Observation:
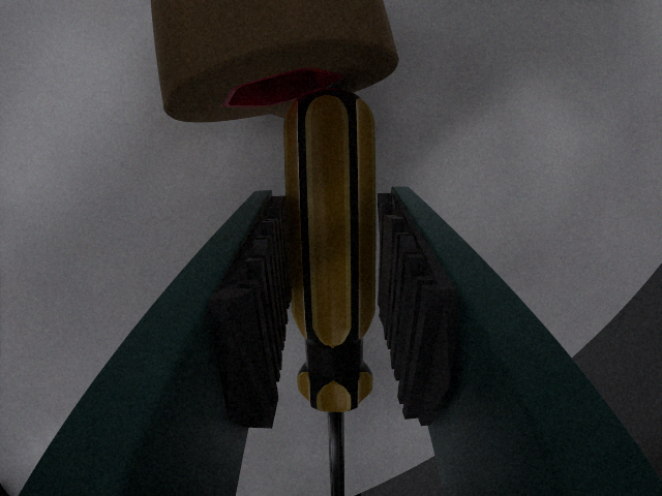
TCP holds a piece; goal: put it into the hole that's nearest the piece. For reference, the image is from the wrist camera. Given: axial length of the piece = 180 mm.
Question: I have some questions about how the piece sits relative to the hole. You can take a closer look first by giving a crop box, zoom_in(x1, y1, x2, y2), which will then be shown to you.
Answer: zoom_in(170, 10, 570, 410)
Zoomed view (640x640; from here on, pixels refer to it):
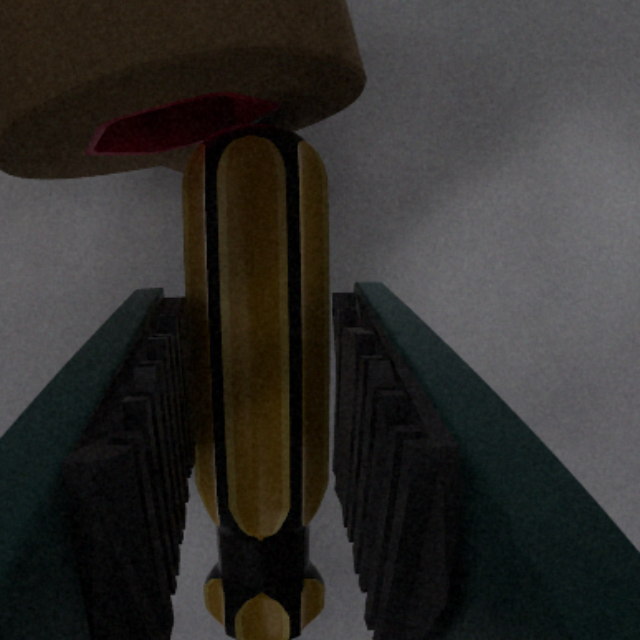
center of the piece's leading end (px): [253, 127]
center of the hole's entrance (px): [180, 127]
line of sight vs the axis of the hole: 76°
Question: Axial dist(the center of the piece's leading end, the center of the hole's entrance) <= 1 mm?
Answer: yes
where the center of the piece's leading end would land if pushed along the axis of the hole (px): [252, 123]
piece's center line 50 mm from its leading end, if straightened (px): [318, 453]
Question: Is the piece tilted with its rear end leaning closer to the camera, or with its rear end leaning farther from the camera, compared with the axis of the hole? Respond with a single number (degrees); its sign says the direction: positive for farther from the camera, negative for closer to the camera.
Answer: -1
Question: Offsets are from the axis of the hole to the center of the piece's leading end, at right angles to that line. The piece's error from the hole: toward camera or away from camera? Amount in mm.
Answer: Away from camera, 6.4 mm.
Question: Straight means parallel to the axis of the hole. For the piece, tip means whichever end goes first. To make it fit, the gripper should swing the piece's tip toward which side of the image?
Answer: Left
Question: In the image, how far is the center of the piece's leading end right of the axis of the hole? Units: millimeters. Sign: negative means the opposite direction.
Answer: 9.8
